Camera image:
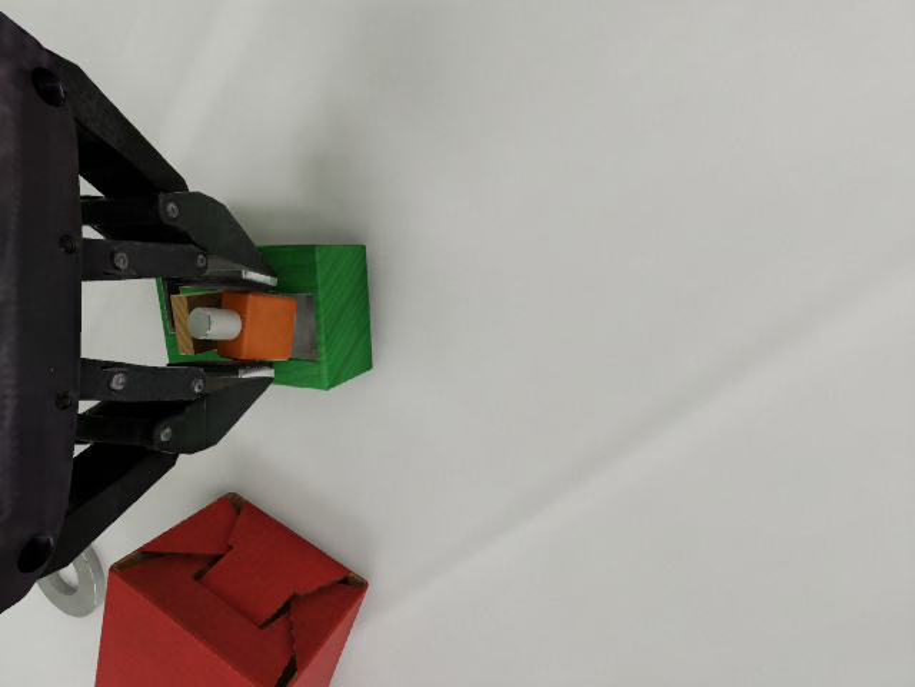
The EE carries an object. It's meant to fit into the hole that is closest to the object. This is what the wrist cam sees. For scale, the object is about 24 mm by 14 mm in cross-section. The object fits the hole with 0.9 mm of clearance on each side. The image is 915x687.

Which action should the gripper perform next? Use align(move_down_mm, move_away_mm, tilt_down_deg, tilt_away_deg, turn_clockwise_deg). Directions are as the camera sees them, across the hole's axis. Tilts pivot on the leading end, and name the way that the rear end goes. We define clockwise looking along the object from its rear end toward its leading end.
align(1.3, -3.6, 12, 2, -5)

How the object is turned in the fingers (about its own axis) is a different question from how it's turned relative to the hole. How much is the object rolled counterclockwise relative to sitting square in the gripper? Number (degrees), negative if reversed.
-6
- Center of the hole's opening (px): (297,327)
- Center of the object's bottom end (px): (282,327)
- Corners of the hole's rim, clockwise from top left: (277,292), (312,293), (317,361), (283,358)
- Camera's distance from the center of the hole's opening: 18.3 cm
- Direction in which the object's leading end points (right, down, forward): [0.36, 0.00, 0.93]
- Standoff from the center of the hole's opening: 3.8 mm
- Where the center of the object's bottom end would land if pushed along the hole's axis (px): (289,325)
